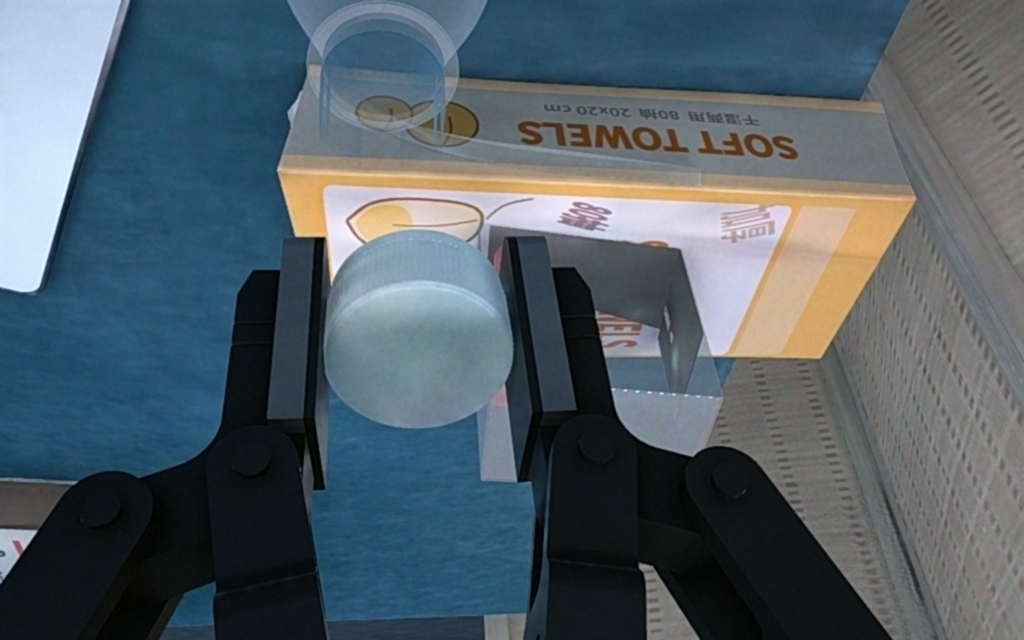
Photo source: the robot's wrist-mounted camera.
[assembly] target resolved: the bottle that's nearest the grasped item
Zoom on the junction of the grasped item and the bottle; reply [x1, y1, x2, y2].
[100, 30, 610, 540]
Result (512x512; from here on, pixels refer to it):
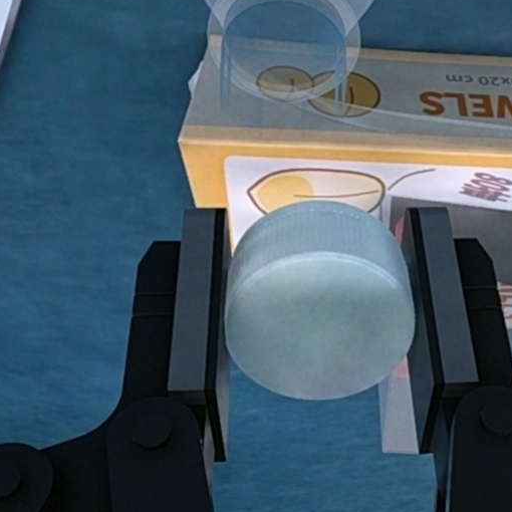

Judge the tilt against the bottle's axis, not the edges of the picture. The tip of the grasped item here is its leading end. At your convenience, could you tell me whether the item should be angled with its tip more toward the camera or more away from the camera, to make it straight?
Toward
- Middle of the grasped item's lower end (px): (318, 273)
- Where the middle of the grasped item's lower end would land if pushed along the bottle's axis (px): (316, 130)
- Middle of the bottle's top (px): (283, 95)
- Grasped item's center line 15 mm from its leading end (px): (320, 326)

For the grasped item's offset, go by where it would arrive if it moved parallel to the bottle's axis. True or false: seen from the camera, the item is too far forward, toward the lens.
False
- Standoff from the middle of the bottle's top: 37.8 mm
